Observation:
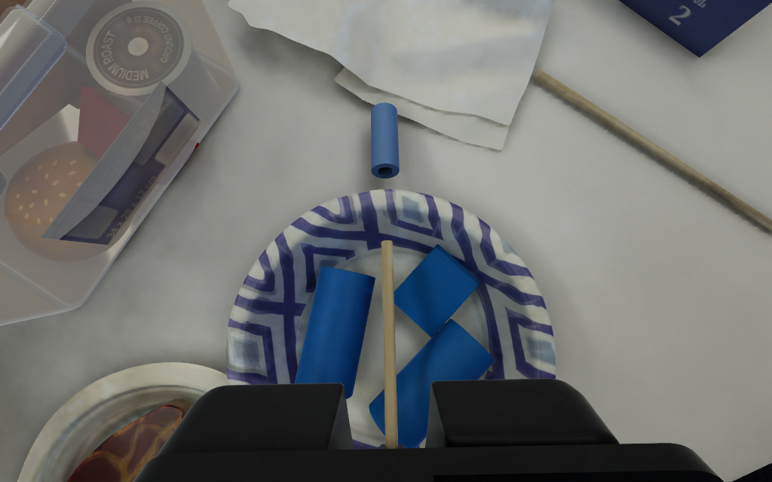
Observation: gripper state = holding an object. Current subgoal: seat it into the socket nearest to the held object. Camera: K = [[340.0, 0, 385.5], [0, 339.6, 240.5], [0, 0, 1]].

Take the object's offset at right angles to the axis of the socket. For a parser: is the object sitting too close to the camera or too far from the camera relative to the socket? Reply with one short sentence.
It is too close to the camera.
